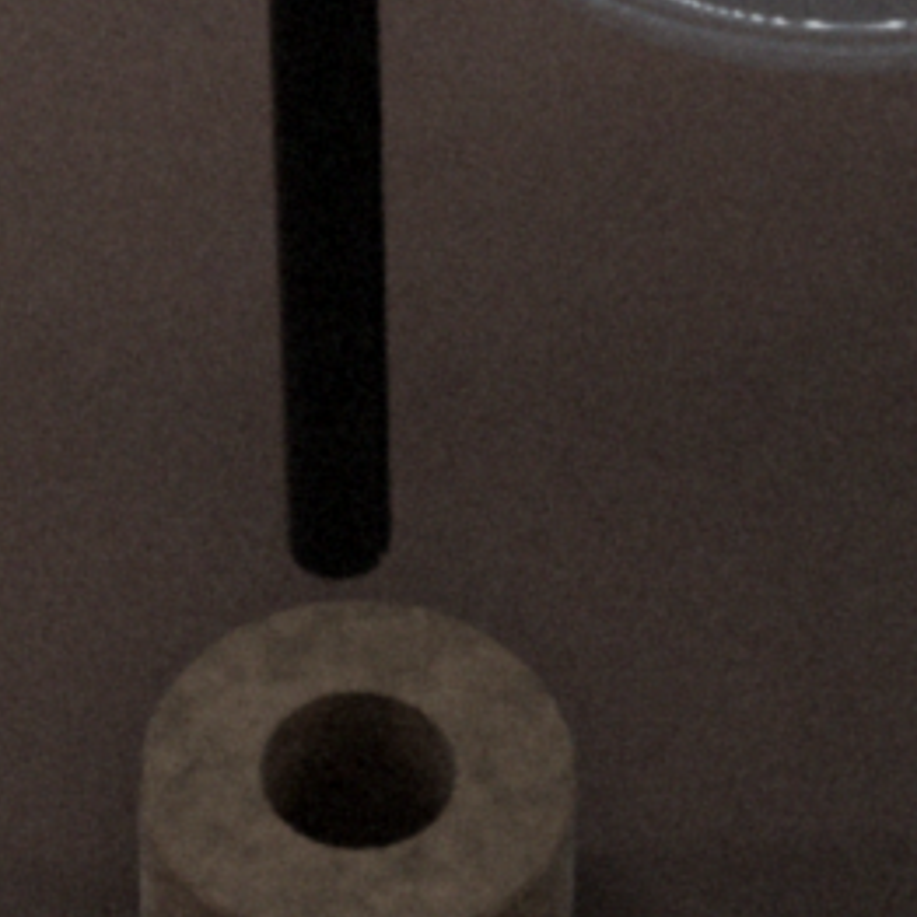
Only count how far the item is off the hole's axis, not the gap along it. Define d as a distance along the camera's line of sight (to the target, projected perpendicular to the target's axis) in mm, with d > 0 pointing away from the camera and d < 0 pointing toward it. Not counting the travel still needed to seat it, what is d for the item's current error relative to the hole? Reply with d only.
4.4

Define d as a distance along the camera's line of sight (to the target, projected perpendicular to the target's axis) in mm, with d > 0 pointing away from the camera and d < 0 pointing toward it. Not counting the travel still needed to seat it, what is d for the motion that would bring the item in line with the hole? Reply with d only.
-4.4

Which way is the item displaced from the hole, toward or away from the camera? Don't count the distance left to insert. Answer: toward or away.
away

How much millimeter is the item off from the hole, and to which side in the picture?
1.3 mm to the left

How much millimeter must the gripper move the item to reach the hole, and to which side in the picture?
1.3 mm to the right

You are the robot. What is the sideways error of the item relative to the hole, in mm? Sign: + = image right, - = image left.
-1.3 mm

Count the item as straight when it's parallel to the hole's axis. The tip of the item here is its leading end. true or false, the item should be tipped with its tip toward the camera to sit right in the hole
false

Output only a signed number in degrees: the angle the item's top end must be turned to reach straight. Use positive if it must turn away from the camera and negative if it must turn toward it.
-2

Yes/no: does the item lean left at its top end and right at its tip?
yes

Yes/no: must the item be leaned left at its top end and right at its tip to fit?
no
